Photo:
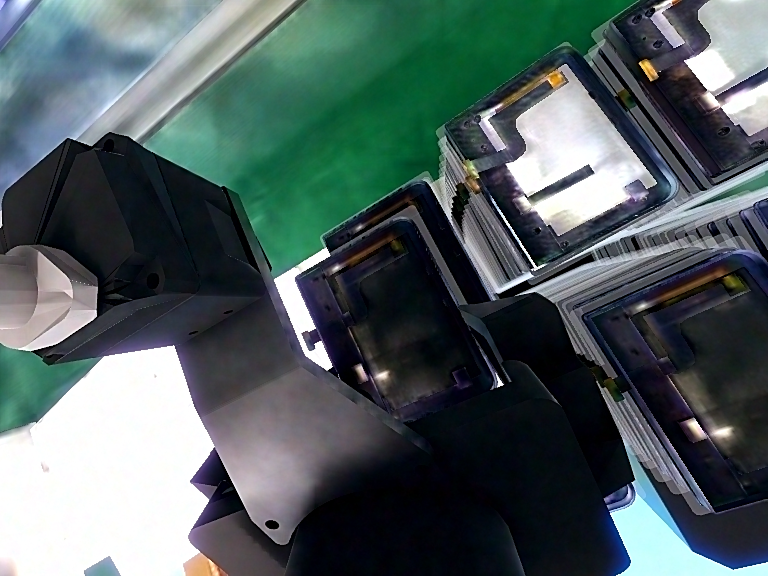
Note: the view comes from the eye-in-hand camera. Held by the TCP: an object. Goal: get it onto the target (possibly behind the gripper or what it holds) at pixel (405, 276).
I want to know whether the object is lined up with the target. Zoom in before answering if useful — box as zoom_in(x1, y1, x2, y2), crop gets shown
zoom_in(140, 0, 610, 470)
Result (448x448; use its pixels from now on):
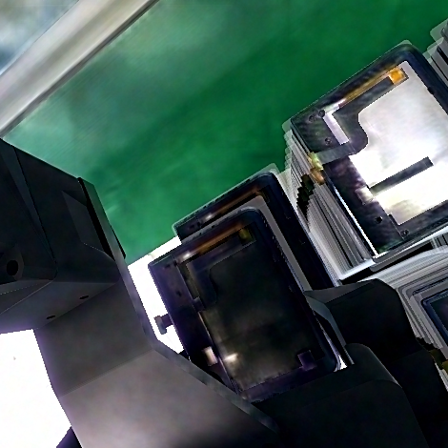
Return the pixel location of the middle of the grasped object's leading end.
(239, 311)
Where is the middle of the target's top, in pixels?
(253, 263)
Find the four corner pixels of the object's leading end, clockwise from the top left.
(144, 262), (260, 194), (356, 373), (217, 427)
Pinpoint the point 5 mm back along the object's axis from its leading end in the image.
(237, 312)
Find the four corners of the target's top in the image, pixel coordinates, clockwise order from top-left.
(172, 225), (270, 165), (351, 310), (236, 361)
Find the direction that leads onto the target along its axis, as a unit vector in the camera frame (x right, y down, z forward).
[0.25, 0.03, 0.97]
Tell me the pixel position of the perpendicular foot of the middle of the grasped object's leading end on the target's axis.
(248, 262)
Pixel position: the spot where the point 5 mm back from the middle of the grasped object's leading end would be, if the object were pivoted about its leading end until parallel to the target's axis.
(237, 312)
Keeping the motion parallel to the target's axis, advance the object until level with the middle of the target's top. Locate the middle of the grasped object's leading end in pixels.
(244, 309)
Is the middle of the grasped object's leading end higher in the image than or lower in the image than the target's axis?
lower
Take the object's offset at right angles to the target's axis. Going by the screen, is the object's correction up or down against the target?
The correction is up on the screen.
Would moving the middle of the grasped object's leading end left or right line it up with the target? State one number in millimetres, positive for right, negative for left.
7
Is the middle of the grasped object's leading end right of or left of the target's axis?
left
